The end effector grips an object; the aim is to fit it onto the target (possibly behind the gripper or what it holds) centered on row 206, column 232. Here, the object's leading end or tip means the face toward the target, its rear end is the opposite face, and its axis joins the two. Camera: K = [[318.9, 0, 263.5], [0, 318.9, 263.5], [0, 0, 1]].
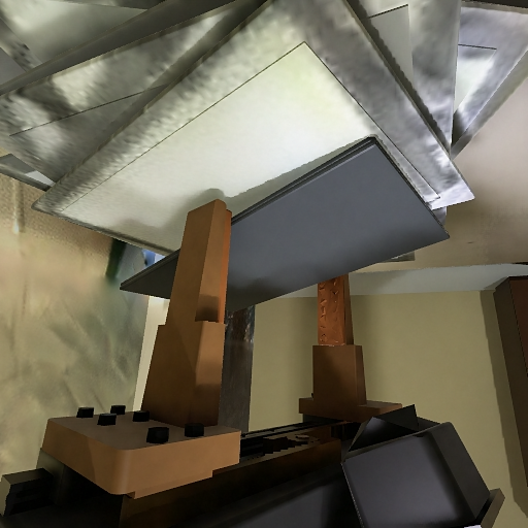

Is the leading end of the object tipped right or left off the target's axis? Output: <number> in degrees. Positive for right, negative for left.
-7
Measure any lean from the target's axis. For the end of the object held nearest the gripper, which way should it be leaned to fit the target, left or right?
left
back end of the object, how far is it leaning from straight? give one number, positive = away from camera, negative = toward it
-7°
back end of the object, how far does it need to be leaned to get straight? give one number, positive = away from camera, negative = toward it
+7°
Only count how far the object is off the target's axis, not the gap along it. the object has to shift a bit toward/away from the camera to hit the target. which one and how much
toward, 25 mm
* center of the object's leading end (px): (272, 259)
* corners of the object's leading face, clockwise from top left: (119, 283), (372, 133), (448, 231), (233, 307)
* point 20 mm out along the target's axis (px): (227, 263)
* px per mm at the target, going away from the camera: 1.4
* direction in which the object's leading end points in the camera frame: [-0.09, -0.91, 0.40]
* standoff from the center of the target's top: 10 mm
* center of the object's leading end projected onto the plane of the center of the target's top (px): (272, 236)
